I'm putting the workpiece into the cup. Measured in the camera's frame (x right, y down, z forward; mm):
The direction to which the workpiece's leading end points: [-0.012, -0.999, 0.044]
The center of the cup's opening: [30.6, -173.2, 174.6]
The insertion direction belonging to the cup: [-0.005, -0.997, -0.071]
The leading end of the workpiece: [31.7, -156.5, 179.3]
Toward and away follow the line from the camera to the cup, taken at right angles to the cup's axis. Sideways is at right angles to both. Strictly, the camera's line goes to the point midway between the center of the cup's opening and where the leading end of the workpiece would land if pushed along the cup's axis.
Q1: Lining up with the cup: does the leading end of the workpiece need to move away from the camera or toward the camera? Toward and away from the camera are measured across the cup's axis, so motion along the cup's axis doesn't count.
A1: Toward
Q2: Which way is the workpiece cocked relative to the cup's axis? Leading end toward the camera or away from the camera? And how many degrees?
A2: 6° away
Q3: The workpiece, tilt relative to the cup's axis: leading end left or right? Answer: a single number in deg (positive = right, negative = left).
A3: -2
